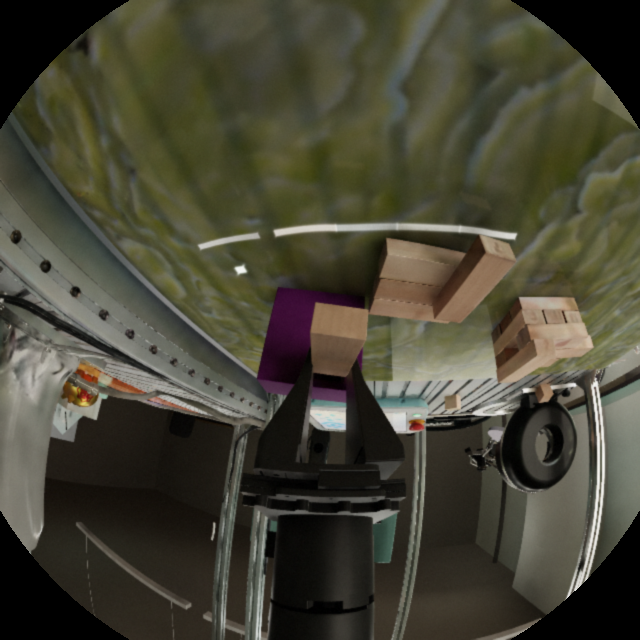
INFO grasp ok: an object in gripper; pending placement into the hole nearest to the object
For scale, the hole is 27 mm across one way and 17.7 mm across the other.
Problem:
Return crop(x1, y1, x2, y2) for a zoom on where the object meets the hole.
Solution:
crop(280, 280, 400, 400)
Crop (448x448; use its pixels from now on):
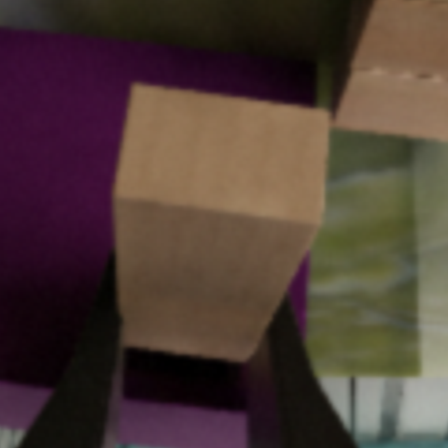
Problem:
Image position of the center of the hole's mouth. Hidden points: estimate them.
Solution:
(174, 330)
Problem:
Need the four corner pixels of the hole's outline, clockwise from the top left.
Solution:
(112, 280), (247, 296), (239, 381), (100, 365)
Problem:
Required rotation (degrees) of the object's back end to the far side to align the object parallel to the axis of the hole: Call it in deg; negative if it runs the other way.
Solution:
4
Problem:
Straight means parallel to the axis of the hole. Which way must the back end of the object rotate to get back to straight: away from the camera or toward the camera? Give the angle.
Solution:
Away from the camera, 4°
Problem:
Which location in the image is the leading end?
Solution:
(188, 316)
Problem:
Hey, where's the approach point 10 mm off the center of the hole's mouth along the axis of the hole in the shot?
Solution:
(177, 314)
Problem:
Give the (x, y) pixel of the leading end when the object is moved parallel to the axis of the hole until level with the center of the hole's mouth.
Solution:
(186, 329)
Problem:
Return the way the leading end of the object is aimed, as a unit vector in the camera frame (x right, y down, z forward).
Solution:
[-0.02, 0.42, 0.91]
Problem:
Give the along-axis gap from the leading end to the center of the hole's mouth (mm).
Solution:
7.7 mm
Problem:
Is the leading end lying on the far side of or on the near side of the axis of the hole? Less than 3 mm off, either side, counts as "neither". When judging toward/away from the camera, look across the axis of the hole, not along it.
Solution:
neither
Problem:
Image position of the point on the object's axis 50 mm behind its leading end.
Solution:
(208, 224)
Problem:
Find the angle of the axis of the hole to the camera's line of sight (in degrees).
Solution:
18°
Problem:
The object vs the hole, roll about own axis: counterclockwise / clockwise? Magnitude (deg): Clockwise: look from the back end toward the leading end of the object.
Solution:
clockwise, 2°
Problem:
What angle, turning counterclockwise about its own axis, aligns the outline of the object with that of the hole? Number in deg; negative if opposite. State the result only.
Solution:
2
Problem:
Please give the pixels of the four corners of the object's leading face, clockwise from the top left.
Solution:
(131, 270), (256, 288), (247, 363), (119, 345)
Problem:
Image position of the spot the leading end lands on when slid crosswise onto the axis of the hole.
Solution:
(177, 318)
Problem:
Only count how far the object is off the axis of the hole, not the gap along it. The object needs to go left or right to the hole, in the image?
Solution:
Left
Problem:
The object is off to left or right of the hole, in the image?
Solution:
Right
